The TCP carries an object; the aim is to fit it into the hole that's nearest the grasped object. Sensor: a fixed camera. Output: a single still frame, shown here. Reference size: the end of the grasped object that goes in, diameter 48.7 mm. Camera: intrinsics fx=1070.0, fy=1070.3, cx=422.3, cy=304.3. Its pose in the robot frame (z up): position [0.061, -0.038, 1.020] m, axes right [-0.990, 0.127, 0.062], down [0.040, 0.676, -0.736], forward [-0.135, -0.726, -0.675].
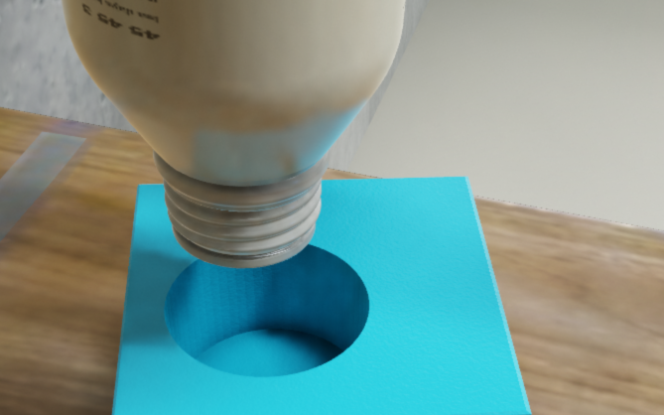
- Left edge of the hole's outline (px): [164, 309]
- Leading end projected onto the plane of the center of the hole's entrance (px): [249, 307]
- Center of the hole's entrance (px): [267, 303]
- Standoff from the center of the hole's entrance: 26.0 mm
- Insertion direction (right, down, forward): [-0.06, 0.74, 0.67]
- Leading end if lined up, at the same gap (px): [264, 221]
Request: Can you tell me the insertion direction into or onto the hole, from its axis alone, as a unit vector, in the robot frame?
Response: [0.00, 0.00, -1.00]
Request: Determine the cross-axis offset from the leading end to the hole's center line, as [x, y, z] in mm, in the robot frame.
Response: [-4.5, -1.1, 0.0]
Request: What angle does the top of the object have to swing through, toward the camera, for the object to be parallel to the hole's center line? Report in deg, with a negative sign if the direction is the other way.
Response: +2
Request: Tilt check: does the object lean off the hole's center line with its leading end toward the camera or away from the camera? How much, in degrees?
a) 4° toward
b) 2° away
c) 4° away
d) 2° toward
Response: d
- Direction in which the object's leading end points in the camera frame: [-0.08, 0.76, 0.65]
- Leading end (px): [244, 225]
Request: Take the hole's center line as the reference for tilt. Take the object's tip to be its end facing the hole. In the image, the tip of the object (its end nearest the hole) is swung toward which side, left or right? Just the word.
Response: left
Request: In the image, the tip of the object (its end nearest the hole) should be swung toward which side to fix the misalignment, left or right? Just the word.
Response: right
